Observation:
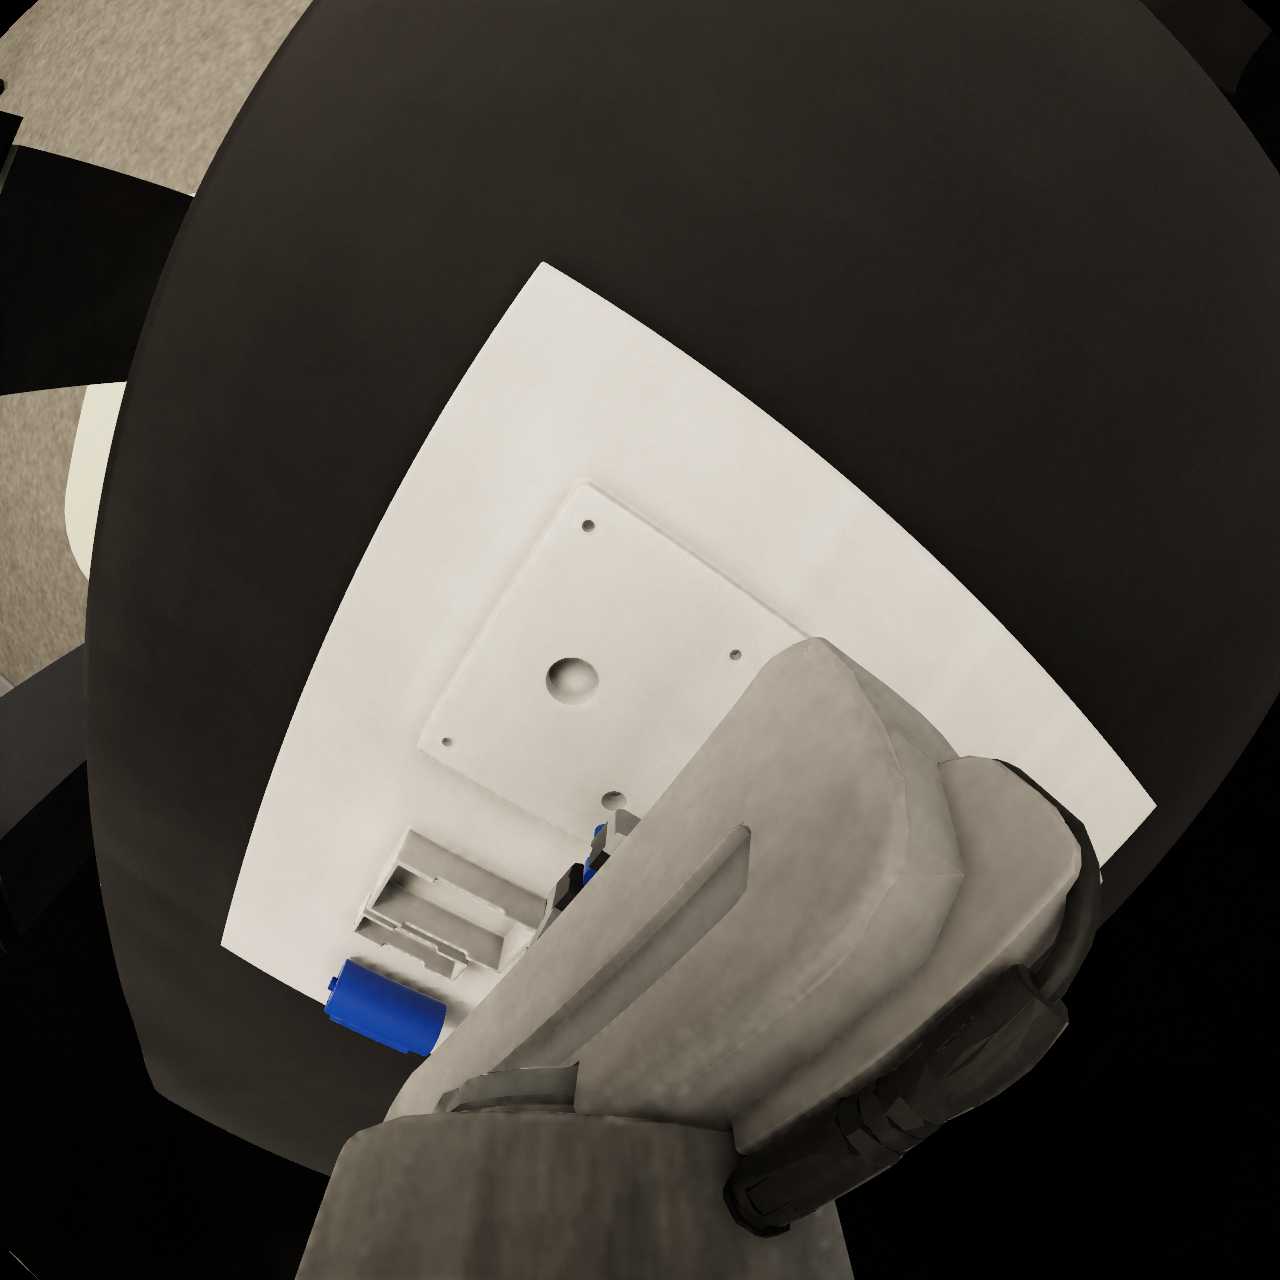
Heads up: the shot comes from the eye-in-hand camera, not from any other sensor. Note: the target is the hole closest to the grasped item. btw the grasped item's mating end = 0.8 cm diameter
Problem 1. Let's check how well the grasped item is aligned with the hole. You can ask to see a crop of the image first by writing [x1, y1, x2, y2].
[550, 770, 650, 870]
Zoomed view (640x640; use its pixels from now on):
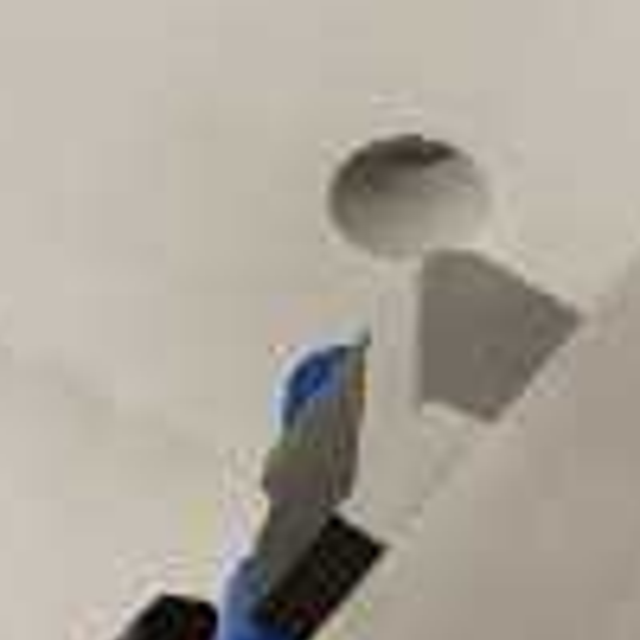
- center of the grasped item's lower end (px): (357, 403)
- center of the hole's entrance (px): (410, 202)
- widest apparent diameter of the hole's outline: 159 px
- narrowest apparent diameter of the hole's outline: 124 px
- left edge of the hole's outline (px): (330, 199)
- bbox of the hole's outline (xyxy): [331, 139, 490, 264]
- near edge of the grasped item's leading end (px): (359, 341)
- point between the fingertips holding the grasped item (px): (351, 560)
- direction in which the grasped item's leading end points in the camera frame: [-0.02, -0.26, 0.97]
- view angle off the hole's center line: 38°
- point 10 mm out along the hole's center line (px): (407, 314)
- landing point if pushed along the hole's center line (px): (362, 298)
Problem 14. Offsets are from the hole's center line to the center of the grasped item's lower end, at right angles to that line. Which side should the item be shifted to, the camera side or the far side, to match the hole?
The camera side, 7 mm.
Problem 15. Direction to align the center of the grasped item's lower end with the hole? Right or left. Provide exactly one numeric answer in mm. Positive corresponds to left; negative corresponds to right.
-3
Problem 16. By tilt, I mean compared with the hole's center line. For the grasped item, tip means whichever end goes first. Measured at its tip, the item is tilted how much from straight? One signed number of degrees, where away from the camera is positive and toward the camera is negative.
+7°
